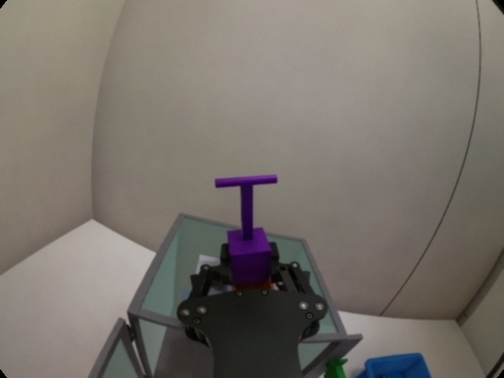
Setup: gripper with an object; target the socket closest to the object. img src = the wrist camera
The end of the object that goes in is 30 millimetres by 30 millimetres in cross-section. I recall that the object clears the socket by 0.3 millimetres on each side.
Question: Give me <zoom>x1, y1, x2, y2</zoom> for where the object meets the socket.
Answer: <zoom>160, 120, 360, 320</zoom>
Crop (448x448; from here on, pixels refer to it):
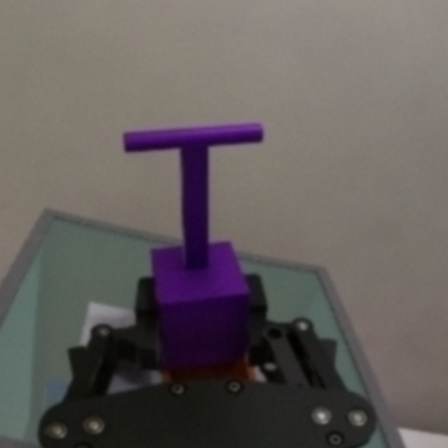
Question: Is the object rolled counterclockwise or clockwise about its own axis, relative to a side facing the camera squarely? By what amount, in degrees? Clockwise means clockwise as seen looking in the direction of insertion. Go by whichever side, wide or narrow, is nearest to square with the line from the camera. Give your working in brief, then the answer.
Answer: Across its lower end, its midline runs from [159, 340] to [236, 331]
Square to the camera, that would run from [159, 336] to [237, 335]
So it's rolled about 9° counterclockwise
=> Counterclockwise, 9 degrees
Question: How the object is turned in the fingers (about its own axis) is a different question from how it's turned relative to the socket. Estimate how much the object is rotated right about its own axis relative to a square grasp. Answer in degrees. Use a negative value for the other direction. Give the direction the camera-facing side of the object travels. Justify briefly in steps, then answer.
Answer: Across its lower end, its midline runs from [159, 340] to [236, 331]
Square in the fingers, that would run from [159, 337] to [236, 334]
So it's rolled about 7° right
=> 7
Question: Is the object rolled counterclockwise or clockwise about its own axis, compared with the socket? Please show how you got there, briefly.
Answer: Across its lower end, its midline runs from [159, 340] to [236, 331]
Matched to the socket, that would run from [159, 337] to [236, 335]
So it's rolled about 8° counterclockwise
=> Counterclockwise
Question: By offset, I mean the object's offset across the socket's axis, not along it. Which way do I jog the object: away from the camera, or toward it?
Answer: toward
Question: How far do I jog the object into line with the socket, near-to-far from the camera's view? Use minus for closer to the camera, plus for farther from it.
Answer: -5.5 mm
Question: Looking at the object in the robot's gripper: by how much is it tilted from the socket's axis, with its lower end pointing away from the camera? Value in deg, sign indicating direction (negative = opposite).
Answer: 9
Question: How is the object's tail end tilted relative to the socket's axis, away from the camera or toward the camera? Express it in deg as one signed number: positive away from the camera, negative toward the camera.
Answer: -9
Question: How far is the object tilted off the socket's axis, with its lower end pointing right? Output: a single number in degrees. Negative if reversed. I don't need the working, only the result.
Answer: 13
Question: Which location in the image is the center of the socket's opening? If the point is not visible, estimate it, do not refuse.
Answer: [209, 363]
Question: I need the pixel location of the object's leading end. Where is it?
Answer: [198, 336]
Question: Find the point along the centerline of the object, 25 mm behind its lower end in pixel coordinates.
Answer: [197, 289]
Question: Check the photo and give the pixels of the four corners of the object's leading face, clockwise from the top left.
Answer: [156, 314], [227, 306], [245, 359], [164, 370]
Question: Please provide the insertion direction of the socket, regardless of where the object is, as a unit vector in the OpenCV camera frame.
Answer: [-0.25, 0.91, 0.32]
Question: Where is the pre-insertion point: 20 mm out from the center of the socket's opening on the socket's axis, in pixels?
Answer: [223, 326]
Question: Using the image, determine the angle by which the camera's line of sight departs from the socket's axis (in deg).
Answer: 48 degrees
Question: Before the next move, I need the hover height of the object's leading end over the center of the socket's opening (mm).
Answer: 6.8 mm
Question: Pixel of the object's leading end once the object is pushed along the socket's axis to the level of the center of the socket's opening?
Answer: [194, 348]
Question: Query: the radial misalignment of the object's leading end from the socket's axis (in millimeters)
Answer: 9.4 mm
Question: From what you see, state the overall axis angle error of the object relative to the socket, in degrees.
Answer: 16 degrees
